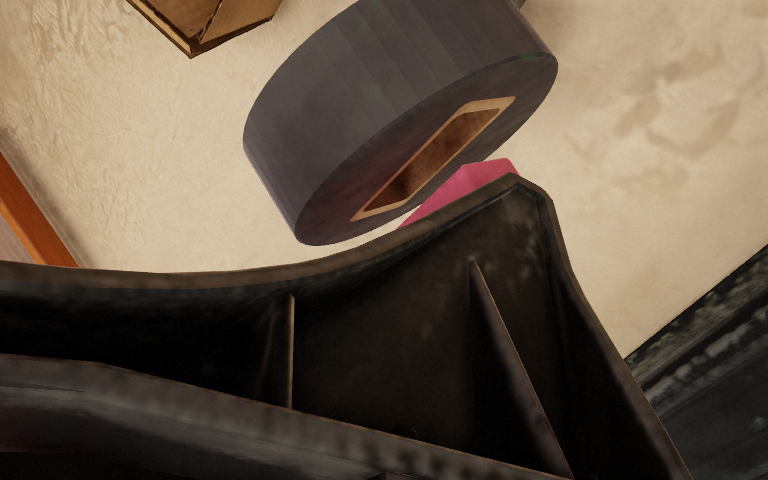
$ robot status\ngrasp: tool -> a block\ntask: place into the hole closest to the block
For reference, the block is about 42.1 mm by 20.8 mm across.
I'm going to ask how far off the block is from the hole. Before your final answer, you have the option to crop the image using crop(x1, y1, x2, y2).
crop(250, 0, 560, 310)
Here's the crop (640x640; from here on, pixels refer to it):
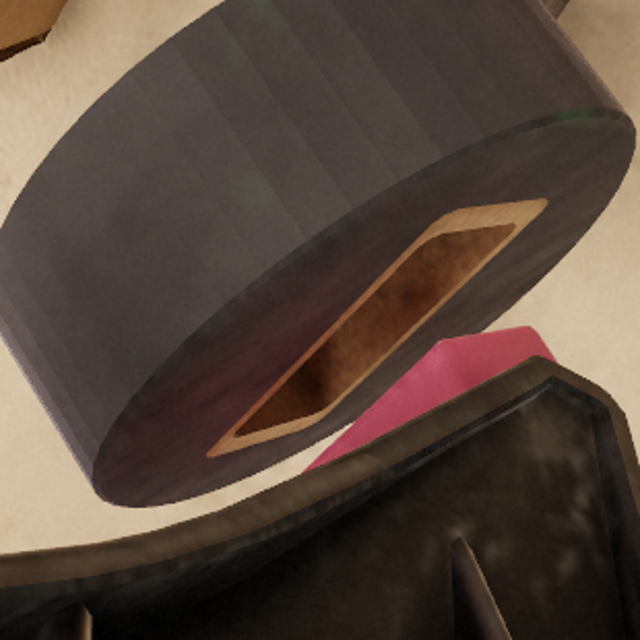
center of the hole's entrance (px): (369, 335)
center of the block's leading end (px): (385, 422)
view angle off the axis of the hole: 75°
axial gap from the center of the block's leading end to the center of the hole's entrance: 10.9 mm
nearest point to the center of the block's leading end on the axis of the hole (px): (415, 403)
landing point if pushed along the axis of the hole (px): (339, 354)

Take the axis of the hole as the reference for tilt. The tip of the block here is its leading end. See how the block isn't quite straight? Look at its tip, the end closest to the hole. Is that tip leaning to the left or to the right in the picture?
Right

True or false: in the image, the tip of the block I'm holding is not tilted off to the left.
True

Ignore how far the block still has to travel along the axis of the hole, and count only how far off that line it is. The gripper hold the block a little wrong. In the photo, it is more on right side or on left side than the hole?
Left side

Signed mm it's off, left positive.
4.6 mm

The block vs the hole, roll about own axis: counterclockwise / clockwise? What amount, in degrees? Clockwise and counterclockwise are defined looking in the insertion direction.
3° counterclockwise

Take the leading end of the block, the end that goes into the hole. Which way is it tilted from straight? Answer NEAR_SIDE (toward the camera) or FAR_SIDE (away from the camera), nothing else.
FAR_SIDE

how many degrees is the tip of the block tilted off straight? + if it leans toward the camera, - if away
-4°
